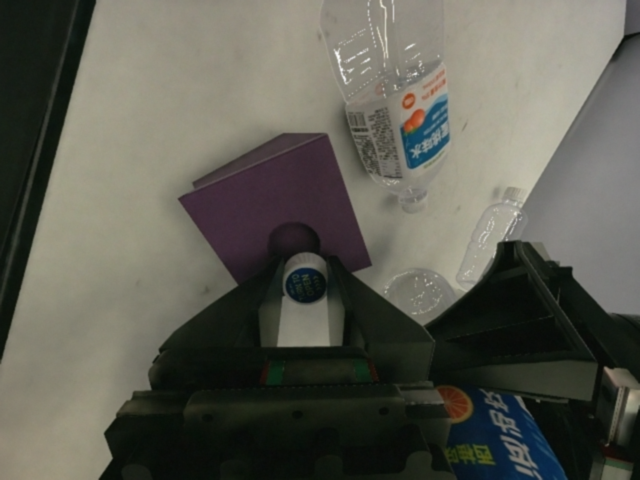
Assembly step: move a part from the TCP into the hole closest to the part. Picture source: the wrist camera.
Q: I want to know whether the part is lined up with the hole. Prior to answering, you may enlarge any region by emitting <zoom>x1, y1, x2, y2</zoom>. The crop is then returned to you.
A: <zoom>240, 200, 380, 340</zoom>
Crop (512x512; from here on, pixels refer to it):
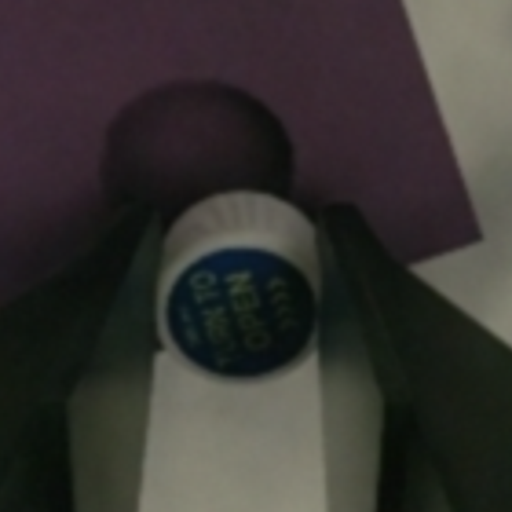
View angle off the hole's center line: 28.5°
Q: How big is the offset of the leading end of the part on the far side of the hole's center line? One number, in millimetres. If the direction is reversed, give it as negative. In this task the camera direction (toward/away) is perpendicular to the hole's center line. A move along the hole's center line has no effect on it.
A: 17
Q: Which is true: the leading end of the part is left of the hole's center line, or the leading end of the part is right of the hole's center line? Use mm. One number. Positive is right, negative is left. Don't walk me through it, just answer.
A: 9
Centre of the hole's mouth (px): [197, 170]
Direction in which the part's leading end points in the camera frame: [-0.05, -0.35, 0.93]
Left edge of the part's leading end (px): [159, 262]
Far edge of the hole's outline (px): [193, 251]
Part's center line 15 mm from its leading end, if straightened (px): [242, 319]
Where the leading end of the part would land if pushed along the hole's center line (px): [243, 254]
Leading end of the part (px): [242, 267]
